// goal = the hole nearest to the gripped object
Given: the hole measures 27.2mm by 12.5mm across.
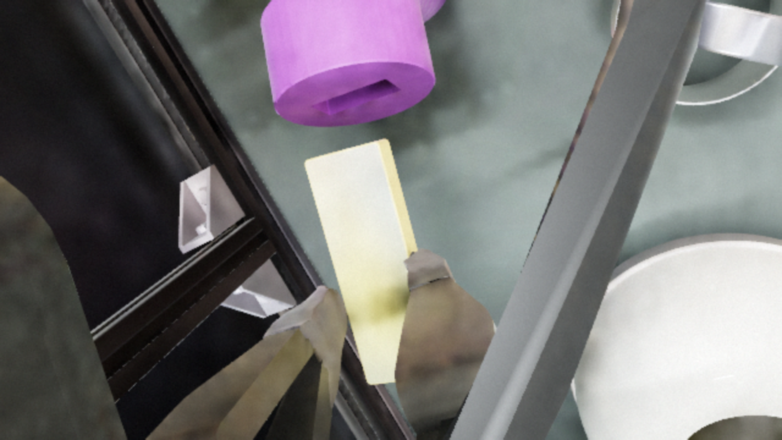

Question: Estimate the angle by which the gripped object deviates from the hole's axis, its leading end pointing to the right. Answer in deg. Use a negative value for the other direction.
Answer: -5

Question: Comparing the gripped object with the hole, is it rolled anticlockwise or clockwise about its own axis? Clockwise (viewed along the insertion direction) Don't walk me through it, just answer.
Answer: clockwise

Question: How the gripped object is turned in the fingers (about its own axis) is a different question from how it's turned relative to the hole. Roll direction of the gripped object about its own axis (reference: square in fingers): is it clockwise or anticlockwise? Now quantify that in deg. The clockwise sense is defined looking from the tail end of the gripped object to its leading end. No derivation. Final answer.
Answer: 6° anticlockwise

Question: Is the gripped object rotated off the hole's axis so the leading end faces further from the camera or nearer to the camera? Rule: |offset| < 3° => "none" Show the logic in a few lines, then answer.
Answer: If it were straight, the gripped object would be seen about 74° from end-on
It's seen about 91° from end-on
Its tail end leans 91 - 74 = 17° further from the camera, so its leading end points nearer to the camera
Answer: nearer

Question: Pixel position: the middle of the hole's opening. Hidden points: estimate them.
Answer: [356, 98]

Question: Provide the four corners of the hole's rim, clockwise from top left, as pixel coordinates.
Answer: [310, 106], [385, 78], [401, 90], [329, 115]

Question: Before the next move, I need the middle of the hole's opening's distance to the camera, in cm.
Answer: 19.4 cm

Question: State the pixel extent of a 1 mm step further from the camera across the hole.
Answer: 1.1

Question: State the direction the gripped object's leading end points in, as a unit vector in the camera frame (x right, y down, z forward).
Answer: [-0.26, -0.96, -0.14]

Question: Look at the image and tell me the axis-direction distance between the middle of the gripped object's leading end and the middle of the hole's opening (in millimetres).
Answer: 16.7

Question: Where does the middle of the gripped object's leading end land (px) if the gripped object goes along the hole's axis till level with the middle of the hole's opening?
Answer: [336, 99]

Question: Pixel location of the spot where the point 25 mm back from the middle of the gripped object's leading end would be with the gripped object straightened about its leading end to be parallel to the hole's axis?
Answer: [359, 226]

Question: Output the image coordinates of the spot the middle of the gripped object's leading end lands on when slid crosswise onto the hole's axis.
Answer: [365, 147]

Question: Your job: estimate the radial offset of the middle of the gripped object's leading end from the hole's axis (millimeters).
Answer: 6.4
